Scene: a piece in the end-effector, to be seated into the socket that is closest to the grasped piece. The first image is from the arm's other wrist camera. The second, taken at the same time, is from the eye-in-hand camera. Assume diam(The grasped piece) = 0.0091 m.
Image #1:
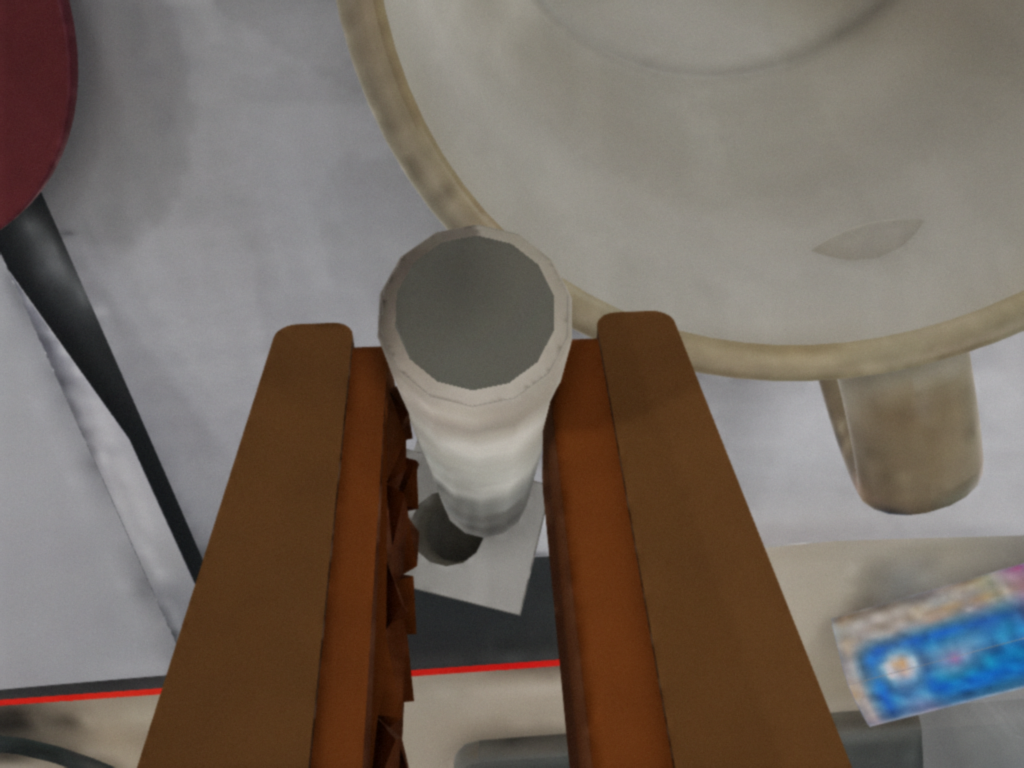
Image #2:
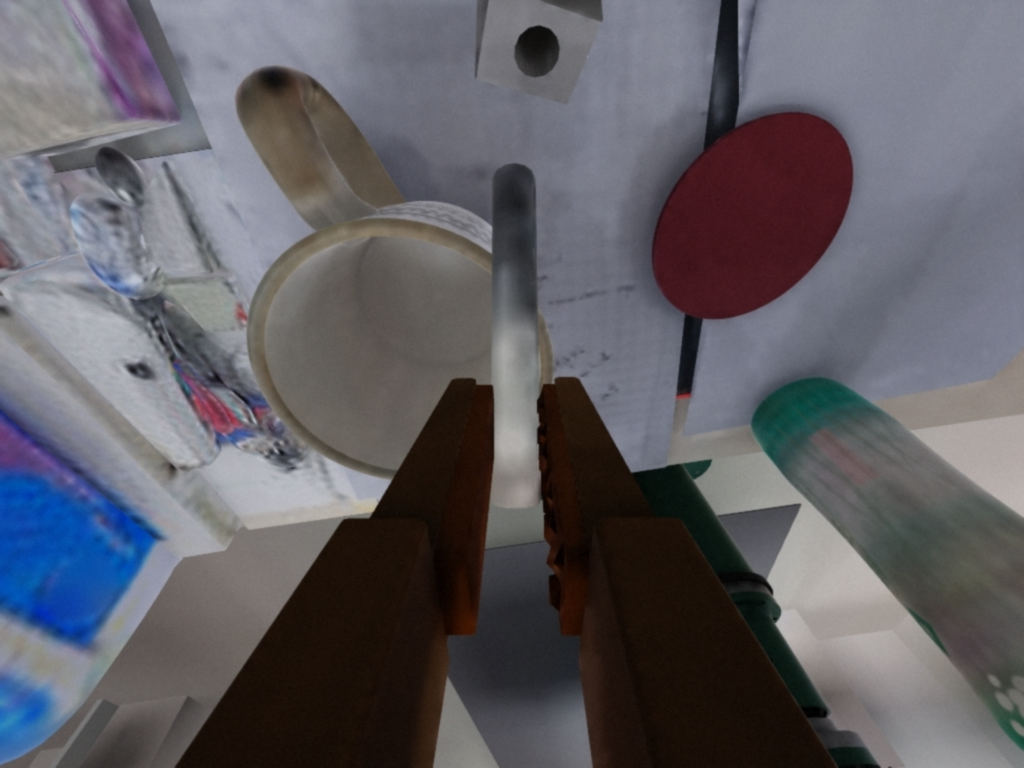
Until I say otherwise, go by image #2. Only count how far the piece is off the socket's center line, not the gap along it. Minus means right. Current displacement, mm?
5.3 mm
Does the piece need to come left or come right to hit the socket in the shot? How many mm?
Right, 5.3 mm
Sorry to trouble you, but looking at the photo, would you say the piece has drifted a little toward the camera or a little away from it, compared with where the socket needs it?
away
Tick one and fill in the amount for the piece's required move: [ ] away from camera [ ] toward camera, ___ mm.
Toward camera, 2.5 mm
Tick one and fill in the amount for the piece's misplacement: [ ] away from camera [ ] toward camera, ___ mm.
Away from camera, 2.5 mm
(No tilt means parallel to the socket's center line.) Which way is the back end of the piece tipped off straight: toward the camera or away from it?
The back end is tipped away from the camera.
